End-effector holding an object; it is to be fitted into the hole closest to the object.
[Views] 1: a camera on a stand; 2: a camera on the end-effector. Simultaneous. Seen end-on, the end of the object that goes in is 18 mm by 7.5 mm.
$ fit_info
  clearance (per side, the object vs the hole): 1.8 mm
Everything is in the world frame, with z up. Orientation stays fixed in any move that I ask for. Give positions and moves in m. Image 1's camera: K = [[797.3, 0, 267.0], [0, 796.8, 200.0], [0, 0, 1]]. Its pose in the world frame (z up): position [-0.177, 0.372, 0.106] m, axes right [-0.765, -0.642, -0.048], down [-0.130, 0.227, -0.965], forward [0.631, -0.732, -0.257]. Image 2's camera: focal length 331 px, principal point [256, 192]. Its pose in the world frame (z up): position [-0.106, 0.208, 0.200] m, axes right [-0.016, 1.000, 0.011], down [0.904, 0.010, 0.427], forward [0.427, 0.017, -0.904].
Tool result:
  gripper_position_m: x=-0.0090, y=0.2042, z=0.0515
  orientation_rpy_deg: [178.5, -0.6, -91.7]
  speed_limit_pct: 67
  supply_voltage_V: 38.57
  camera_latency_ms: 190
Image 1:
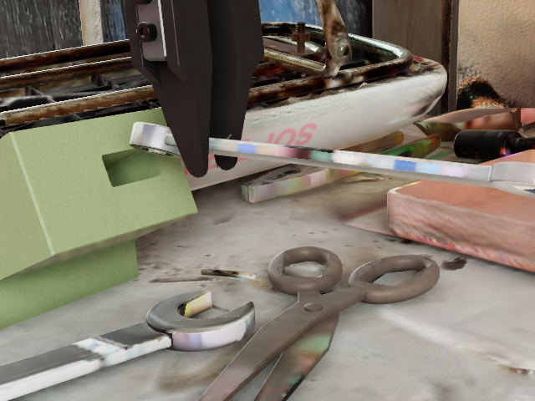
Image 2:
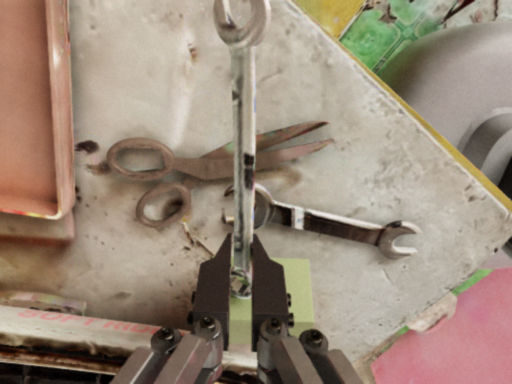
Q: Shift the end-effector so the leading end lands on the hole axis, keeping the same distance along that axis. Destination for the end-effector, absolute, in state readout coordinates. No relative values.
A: x=-0.0117, y=0.2047, z=0.0454

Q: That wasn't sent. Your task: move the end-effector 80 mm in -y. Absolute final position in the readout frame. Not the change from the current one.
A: x=-0.0090, y=0.1242, z=0.0515
